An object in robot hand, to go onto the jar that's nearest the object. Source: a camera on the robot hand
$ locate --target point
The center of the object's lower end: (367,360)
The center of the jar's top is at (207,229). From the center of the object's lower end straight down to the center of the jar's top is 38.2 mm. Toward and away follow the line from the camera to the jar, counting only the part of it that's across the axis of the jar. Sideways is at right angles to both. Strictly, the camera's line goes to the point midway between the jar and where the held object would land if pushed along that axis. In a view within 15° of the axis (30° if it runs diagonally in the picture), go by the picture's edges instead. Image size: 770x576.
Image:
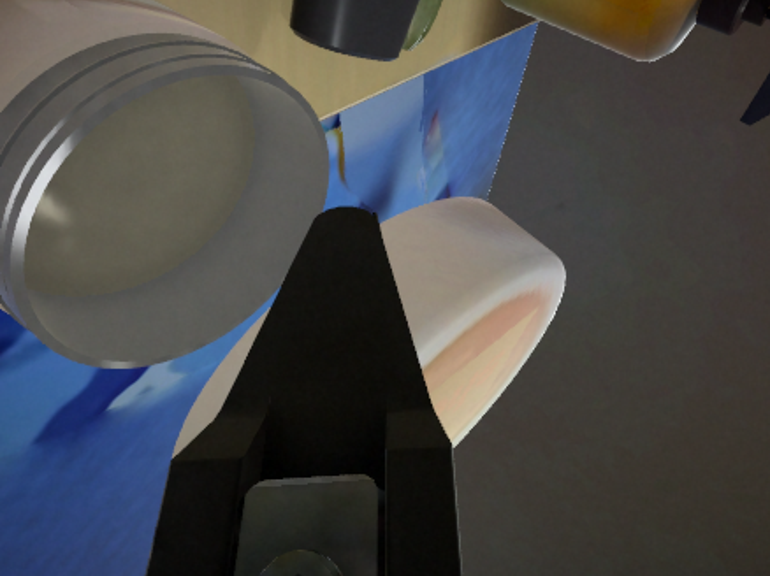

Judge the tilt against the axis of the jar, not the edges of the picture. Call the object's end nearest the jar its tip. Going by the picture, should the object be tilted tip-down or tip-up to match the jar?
tip-down

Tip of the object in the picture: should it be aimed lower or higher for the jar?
lower
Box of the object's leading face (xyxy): [168, 195, 503, 512]
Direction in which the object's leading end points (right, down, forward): [-0.70, -0.61, 0.37]
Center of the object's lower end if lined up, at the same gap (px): (356,345)
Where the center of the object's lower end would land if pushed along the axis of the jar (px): (226,250)

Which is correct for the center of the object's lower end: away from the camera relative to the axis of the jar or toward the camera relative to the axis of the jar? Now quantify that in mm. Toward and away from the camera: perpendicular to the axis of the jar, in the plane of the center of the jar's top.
8 mm away

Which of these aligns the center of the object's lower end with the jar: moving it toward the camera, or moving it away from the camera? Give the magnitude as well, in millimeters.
8 mm toward
